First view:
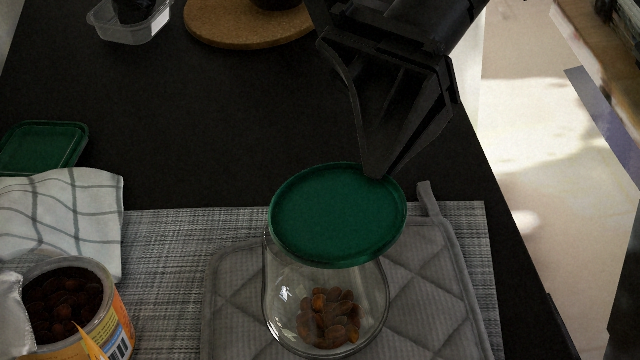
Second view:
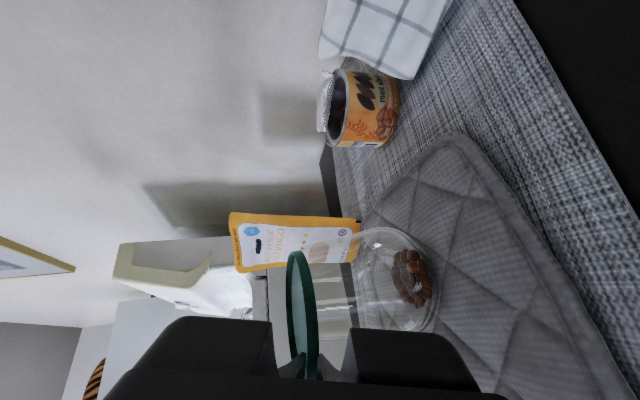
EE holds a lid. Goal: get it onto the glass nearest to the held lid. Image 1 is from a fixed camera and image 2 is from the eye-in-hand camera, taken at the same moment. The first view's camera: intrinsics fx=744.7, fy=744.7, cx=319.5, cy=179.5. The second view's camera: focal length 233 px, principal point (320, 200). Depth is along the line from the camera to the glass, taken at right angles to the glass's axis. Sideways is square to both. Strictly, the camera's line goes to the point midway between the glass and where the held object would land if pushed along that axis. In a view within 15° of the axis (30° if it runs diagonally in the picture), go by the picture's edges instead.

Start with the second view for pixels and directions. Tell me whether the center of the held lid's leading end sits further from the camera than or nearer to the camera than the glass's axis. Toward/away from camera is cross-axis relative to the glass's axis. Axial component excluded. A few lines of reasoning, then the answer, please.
The second view: leading end at (302, 312), glass at (304, 290)
The first view: leading end at (336, 215), glass at (314, 228)
Let g be the gap along the axis, d the offset away from the second view's camera, and s the offset downward in the second view
s ≈ 14.7 mm
In the second view it looks 2.8 mm out along the axis: 0.98 g + 0.17 d - 0.01 s = 2.8
In the first view it looks 6.1 mm out along the axis: 0.68 g - 0.73 d - 0.07 s = 6.1
Solving: g = 4.0 mm, d = -6.0 mm
Final answer: Nearer
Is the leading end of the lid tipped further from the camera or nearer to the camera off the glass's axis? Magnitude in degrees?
1° further
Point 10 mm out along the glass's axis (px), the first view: (313, 217)
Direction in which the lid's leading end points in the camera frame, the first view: [0.11, 0.73, 0.67]
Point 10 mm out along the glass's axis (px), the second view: (291, 292)
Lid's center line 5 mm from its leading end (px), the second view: (295, 313)
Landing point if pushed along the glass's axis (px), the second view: (307, 311)
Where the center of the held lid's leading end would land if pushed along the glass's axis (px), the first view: (337, 219)
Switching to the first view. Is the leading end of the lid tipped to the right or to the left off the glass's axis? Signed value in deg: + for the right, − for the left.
1
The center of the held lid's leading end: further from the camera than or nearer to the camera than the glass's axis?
Further
